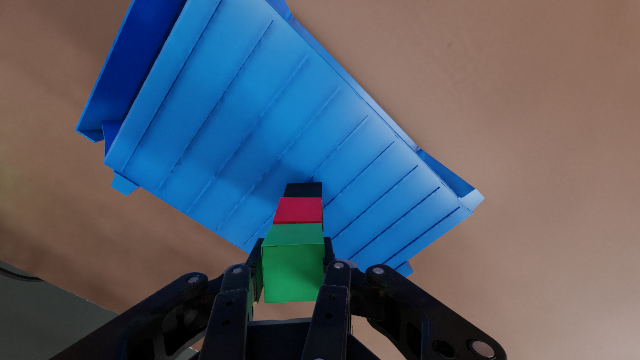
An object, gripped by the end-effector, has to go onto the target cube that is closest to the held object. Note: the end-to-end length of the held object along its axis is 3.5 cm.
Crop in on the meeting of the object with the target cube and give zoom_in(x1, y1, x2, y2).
zoom_in(220, 200, 350, 330)
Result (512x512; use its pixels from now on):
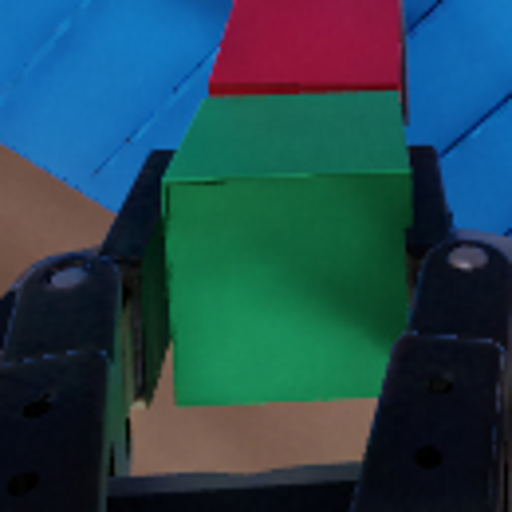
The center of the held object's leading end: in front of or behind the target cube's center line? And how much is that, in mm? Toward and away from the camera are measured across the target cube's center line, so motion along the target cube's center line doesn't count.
In front, 0.1 mm
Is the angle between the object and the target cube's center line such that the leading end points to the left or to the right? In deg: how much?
0°
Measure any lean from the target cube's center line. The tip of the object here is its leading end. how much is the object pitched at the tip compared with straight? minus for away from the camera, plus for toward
-17°
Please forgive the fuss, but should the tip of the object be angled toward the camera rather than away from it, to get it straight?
Yes
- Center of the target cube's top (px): (307, 161)
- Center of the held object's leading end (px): (304, 185)
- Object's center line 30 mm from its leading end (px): (293, 272)
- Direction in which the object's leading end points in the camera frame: [-0.04, -0.14, 0.99]
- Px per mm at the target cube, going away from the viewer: 4.2
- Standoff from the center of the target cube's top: 6.9 mm
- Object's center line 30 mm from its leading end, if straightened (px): (287, 322)
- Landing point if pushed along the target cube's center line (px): (308, 160)
